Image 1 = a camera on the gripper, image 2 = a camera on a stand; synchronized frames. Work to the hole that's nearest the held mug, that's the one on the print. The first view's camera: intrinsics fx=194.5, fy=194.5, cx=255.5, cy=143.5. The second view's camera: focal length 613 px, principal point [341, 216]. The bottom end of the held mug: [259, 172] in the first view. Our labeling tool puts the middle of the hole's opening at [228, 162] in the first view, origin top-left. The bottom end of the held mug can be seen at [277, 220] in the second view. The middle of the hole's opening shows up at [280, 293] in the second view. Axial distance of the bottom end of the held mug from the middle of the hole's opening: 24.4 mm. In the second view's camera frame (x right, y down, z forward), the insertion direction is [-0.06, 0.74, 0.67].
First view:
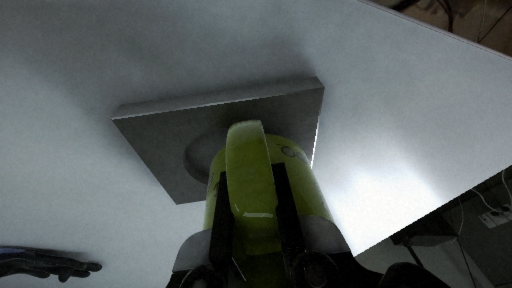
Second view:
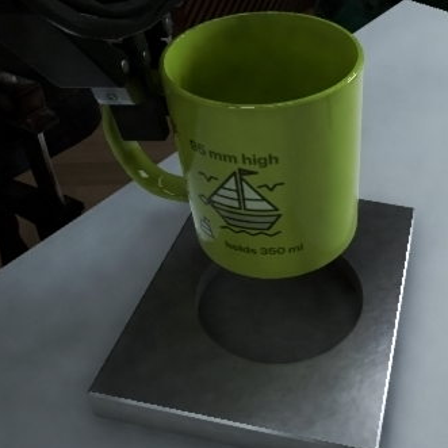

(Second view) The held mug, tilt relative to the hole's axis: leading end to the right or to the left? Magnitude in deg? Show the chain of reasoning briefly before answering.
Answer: Leading end at [277, 220]
50 mm back along its center line: [270, 141]
If it were straight, that would be at [276, 141]
The difference has a component of 6.4 px to the left
At about 2.14 px/mm, that's 6.4 / 2.14 = 3.0 mm
Its rear end leans asin(3.0 / 50) = 3° that way, so its leading end points to the right
Answer: Right, 3°

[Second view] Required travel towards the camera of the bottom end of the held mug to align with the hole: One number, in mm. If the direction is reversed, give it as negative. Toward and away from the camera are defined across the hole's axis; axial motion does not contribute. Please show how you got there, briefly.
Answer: The second view: leading end at [277, 220], hole at [280, 293]
The first view: leading end at [259, 172], hole at [228, 162]
Let g be the gap along the axis, d the offset away from the second view's camera, and s the offset to the right in the second view
s ≈ -0.7 mm
In the second view it looks 38.3 mm out along the axis: 0.65 g + 0.76 d = 38.3
In the first view it looks 9.1 mm out along the axis: 0.75 g - 0.3 d + 0.59 s = 9.1
Solving: g = 24.5 mm, d = 29.5 mm
Answer: 29.5
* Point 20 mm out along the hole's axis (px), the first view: [228, 179]
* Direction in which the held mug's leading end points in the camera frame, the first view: [-0.09, -0.64, 0.76]
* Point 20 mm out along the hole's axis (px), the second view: [279, 266]
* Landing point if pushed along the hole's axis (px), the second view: [278, 252]
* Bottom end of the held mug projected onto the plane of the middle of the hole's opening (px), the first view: [256, 152]
